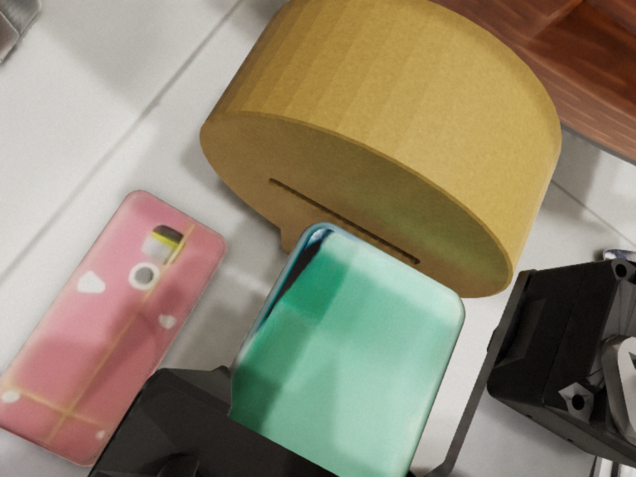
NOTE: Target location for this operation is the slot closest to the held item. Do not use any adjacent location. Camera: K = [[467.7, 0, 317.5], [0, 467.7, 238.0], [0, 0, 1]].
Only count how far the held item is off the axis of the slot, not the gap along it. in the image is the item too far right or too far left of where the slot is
too far right
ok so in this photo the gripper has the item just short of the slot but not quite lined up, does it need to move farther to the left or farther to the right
farther to the left
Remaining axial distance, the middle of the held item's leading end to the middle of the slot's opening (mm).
10 mm
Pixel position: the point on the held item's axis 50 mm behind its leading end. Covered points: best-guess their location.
(344, 364)
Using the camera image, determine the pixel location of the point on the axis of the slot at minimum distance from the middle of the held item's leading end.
(335, 240)
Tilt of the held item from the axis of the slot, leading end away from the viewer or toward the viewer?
away
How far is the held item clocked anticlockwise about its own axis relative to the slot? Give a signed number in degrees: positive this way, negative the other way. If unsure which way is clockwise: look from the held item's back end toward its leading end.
+0.7
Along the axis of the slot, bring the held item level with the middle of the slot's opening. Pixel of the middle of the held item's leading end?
(401, 238)
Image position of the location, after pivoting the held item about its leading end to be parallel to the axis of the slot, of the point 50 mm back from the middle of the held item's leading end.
(342, 364)
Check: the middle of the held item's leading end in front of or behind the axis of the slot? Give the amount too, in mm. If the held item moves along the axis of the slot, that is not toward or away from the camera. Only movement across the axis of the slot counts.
in front, 14 mm
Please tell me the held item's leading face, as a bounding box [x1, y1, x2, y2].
[323, 220, 460, 294]
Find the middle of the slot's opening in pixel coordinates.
(344, 222)
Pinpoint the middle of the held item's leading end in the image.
(392, 257)
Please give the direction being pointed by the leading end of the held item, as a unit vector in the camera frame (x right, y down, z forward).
[0.44, -0.84, 0.33]
